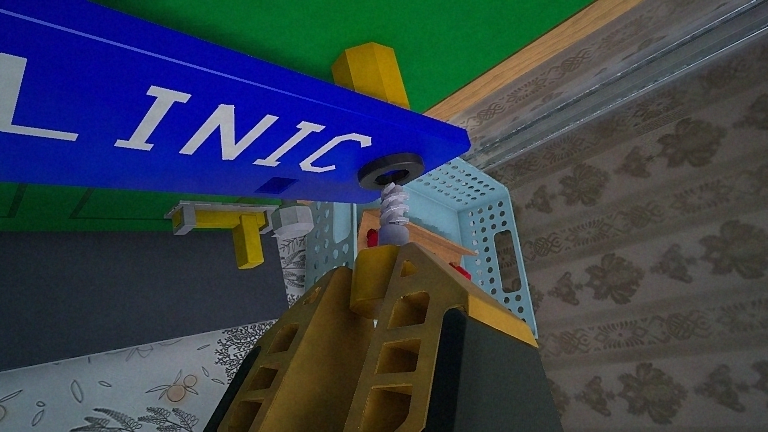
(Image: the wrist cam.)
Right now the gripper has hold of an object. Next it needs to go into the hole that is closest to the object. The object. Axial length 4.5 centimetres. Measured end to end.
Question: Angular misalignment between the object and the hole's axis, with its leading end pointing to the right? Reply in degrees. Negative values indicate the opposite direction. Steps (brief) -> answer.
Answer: Leading end at (395, 188)
30 mm back along its center line: (392, 265)
If it were straight, that would be at (416, 269)
The difference has a component of 21.5 px to the left
At about 3.0 px/mm, that's 21.5 / 3.0 = 7.2 mm
Its back end leans asin(7.2 / 30) = 14° that way, so its leading end points to the right
Answer: 14

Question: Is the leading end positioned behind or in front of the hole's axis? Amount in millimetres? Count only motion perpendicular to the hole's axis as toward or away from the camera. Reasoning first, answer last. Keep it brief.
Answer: Leading end at (395, 188), hole at (392, 177)
Gap along the axis ≈ 3.3 mm
Pushed straight in, it lands at (393, 180)
Its miss has a component of 2.7 px away from the viewer
Scale that way ≈ 0.91 px/mm
Offset = 2.7 / 0.91 = 3.0 mm
Answer: Behind, 3.0 mm

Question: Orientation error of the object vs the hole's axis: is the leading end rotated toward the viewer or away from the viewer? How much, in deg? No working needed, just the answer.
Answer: Away, 17 degrees

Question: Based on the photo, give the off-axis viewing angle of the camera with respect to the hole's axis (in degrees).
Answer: 71 degrees

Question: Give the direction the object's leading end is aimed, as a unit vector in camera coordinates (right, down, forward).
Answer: [0.04, -0.87, 0.50]

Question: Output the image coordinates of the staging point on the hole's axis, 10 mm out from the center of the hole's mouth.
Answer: (399, 203)
